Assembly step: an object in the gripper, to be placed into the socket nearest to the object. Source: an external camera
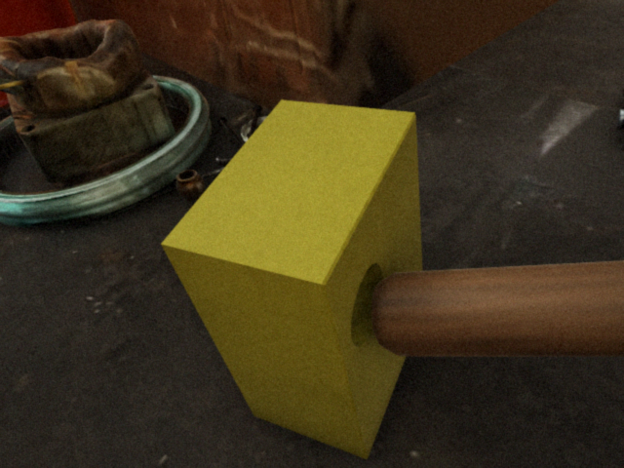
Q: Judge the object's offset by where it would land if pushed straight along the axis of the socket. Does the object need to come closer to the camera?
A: Yes.
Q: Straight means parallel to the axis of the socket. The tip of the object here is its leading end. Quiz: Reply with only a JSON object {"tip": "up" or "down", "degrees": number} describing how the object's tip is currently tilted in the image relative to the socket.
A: {"tip": "down", "degrees": 15}
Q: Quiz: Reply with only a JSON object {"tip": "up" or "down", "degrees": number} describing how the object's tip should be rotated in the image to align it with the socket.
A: {"tip": "up", "degrees": 15}
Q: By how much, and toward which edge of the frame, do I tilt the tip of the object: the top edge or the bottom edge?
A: 15° toward the top edge
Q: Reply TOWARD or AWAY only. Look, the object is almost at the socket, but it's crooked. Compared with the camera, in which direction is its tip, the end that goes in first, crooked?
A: AWAY
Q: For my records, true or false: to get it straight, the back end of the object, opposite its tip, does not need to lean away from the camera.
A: False
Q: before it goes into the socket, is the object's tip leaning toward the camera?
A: no
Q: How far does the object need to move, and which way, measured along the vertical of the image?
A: 1.5 mm toward the top
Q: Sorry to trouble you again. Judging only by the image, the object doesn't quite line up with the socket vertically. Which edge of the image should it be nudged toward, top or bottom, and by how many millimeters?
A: Top, 1.5 mm
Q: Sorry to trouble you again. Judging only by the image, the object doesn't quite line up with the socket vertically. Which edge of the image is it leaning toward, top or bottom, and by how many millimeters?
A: Bottom, 1.5 mm
